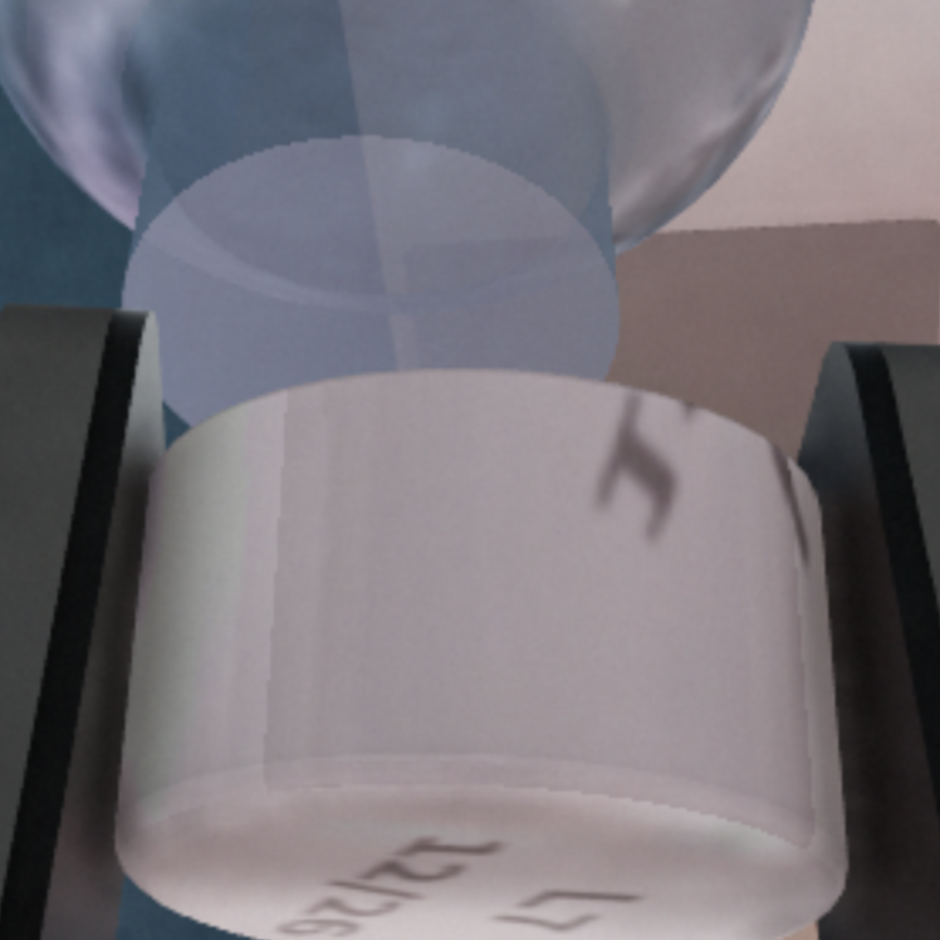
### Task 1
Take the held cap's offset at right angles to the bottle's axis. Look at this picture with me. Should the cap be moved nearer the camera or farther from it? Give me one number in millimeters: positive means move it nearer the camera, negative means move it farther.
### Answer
+1.4 mm

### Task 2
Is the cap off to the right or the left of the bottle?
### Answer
It's off to the right.

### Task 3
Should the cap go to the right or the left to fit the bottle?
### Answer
It should go to the left.

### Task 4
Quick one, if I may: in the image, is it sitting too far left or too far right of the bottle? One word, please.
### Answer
right

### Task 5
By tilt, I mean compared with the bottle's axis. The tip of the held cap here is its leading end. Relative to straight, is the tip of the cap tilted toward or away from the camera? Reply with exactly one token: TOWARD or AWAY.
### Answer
TOWARD

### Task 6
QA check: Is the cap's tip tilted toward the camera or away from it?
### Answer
The tip is tilted 16.7° toward the camera.
